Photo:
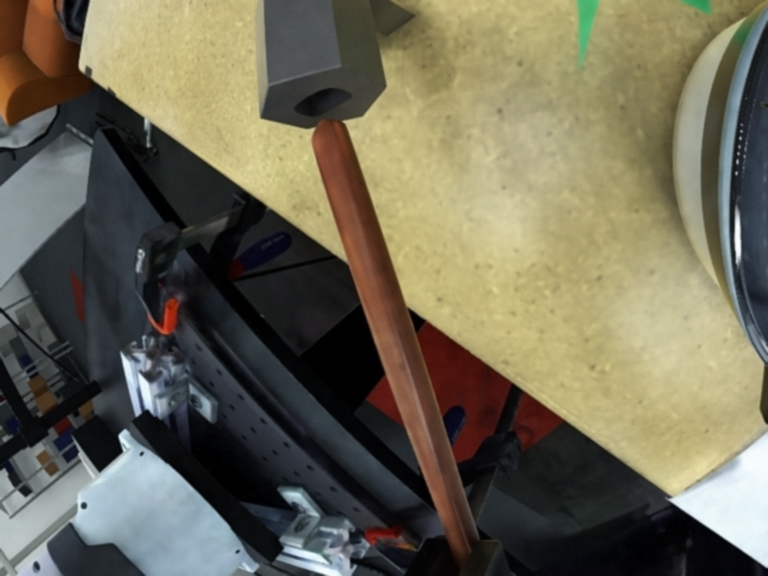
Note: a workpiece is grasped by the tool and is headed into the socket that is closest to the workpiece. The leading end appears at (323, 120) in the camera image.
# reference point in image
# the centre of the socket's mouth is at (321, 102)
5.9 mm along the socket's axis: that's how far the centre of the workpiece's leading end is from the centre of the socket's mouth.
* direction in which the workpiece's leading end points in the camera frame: [-0.31, -0.95, 0.02]
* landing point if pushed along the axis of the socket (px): (321, 102)
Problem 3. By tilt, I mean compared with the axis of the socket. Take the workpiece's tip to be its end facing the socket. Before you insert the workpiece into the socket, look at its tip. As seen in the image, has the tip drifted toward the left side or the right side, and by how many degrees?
The left side, 8.7 degrees
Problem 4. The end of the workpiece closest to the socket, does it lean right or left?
It leans left.
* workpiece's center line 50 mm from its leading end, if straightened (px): (350, 299)
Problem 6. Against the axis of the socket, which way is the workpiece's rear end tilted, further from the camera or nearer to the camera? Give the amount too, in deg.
nearer, 3.1 degrees
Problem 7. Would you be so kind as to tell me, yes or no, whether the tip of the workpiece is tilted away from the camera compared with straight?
Yes
